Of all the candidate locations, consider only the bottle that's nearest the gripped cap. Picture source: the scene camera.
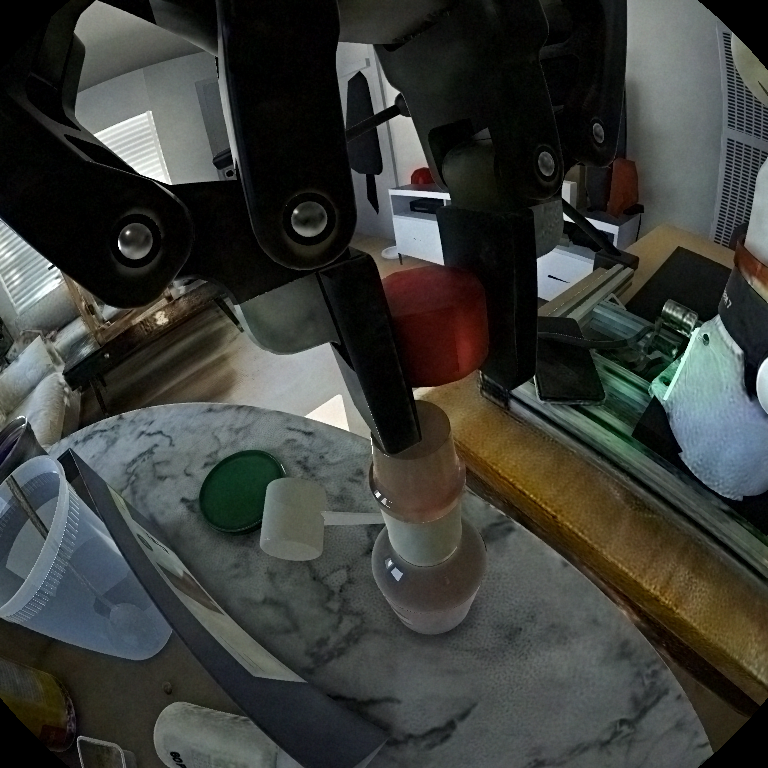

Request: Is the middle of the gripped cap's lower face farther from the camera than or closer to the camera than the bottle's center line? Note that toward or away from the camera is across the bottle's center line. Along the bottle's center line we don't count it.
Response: Farther
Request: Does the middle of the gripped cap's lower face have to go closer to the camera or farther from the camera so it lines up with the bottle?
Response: Closer
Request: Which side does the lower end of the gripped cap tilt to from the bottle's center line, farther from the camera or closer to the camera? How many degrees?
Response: Closer, 3 degrees
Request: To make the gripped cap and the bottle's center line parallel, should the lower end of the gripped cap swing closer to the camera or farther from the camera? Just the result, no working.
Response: Farther
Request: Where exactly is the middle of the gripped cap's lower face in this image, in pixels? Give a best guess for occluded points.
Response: (430, 350)
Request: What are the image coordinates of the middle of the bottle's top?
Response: (409, 427)
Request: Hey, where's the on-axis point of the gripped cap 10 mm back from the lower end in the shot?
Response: (422, 308)
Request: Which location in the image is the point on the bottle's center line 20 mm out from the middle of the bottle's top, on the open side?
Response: (399, 355)
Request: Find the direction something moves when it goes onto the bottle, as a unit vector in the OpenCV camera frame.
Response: [0.15, 0.75, 0.65]
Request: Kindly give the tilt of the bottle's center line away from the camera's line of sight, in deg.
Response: 42 degrees
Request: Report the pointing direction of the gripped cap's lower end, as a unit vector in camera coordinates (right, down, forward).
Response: [0.23, 0.77, 0.59]
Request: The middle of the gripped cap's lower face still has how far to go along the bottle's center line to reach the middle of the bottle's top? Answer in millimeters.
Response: 15 mm
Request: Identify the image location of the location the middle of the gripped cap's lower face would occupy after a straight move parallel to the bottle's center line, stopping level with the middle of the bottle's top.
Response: (434, 401)
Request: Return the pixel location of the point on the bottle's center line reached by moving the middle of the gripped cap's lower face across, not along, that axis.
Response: (402, 375)
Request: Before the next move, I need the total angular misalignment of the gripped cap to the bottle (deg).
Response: 6 degrees
